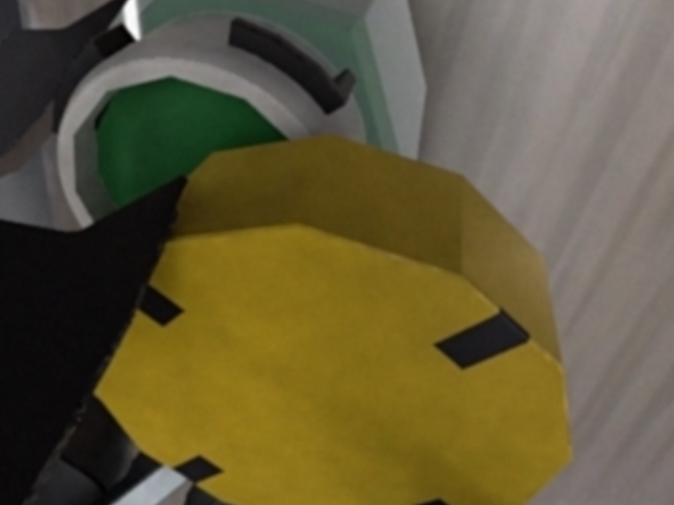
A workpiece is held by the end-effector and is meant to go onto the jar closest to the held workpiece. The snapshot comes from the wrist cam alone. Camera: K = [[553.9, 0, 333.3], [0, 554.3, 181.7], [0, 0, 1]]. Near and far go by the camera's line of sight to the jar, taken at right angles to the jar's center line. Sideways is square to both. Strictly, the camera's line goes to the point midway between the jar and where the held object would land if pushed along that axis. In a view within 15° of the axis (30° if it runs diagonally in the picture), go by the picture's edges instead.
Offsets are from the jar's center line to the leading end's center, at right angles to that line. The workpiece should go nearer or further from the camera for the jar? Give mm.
Nearer, 6 mm.
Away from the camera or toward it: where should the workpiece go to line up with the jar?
Toward it
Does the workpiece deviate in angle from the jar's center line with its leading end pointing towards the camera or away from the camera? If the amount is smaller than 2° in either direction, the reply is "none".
Towards
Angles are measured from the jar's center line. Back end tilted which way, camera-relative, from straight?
Away from the camera.
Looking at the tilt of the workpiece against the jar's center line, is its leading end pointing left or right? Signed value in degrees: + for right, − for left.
-1
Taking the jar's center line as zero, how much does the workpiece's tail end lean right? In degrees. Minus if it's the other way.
1
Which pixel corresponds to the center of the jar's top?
[194, 202]
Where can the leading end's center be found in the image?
[336, 312]
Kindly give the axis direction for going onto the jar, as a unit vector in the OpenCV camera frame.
[0.19, -0.52, 0.84]
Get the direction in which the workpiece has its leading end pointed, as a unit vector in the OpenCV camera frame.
[0.19, -0.56, 0.81]
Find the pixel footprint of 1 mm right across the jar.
6.8
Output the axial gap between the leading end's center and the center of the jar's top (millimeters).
2
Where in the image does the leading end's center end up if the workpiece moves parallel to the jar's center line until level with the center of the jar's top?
[339, 301]
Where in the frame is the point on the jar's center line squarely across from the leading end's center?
[188, 211]
